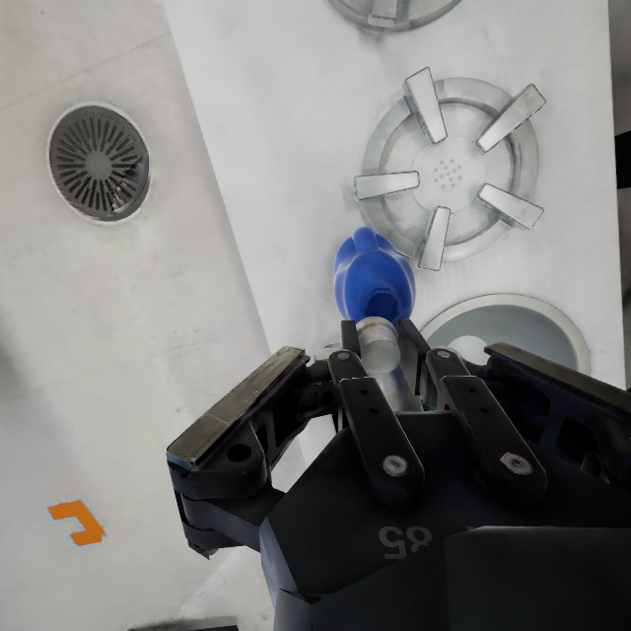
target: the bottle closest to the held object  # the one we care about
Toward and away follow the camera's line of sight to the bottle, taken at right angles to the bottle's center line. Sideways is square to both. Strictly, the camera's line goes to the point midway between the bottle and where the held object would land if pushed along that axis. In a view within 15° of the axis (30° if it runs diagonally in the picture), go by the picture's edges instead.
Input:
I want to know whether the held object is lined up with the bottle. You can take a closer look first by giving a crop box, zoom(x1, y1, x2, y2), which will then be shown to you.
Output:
zoom(320, 270, 470, 420)
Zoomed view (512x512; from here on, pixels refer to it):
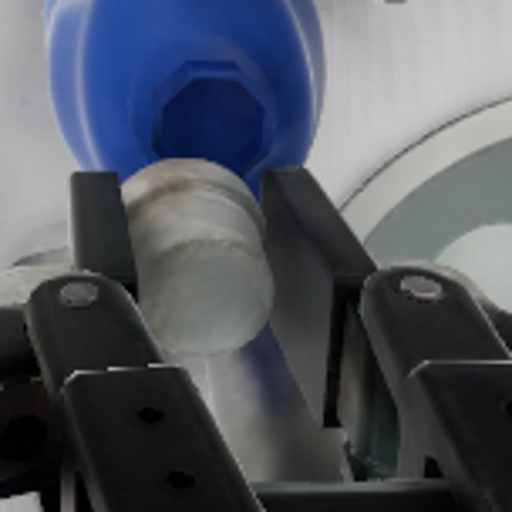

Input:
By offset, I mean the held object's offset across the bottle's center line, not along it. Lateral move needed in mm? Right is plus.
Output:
10.5 mm

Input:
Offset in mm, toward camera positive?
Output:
-12.7 mm

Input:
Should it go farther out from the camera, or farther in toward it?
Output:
Farther in toward the camera, 12.7 mm.

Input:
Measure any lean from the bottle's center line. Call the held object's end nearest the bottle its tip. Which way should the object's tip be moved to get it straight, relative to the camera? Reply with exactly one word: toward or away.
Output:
away

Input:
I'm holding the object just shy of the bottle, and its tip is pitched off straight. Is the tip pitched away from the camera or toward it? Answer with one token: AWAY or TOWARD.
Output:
TOWARD
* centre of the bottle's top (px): [213, 128]
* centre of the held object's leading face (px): [180, 230]
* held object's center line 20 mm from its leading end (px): [200, 287]
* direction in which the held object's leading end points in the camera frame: [0.02, -0.34, 0.94]
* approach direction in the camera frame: [0.08, -0.25, 0.96]
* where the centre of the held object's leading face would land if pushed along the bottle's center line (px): [178, 223]
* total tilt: 6°
